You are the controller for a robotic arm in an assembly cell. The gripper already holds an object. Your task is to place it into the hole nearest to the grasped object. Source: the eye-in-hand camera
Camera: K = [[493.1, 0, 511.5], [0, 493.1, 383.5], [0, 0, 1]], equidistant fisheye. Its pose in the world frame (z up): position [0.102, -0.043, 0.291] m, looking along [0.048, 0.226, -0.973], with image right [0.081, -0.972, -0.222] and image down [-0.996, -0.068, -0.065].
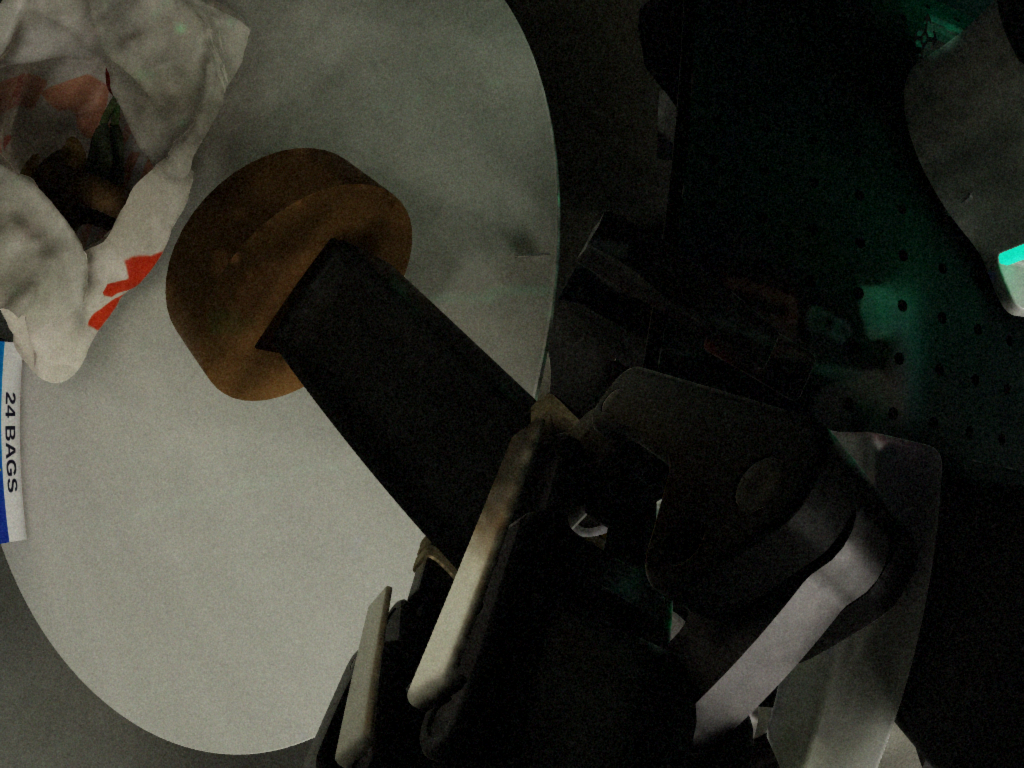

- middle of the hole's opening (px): [316, 302]
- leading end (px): [327, 297]
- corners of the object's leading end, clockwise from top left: [335, 238], [383, 262], [323, 347], [270, 335]
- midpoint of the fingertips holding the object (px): [512, 479]
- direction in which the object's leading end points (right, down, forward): [-0.69, -0.65, 0.31]
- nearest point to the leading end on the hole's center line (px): [319, 305]
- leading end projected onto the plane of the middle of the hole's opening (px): [324, 294]
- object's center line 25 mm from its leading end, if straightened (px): [367, 335]
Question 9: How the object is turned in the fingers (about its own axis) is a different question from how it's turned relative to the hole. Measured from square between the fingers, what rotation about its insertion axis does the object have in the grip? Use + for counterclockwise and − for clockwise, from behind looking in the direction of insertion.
-6°
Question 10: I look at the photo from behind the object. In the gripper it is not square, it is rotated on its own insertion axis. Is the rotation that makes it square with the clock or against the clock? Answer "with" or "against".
against
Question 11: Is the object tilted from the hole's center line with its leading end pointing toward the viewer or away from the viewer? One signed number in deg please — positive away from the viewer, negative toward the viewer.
5
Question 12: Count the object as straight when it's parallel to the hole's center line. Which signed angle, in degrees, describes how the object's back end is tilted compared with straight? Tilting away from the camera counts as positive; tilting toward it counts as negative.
-5°
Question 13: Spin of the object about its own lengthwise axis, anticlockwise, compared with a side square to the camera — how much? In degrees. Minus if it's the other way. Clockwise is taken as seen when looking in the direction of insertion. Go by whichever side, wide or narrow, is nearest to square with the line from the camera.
20
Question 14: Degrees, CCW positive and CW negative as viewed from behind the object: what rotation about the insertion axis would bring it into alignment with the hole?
-4°
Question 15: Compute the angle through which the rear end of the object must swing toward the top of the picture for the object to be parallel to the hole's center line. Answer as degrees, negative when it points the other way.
3
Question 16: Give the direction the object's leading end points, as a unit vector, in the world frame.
[0.61, 0.79, -0.11]
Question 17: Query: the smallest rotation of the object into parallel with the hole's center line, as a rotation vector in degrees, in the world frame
[5, -4, 2]
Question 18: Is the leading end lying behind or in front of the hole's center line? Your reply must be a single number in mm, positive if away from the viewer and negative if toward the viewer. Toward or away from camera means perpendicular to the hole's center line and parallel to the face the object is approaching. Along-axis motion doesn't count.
0.0
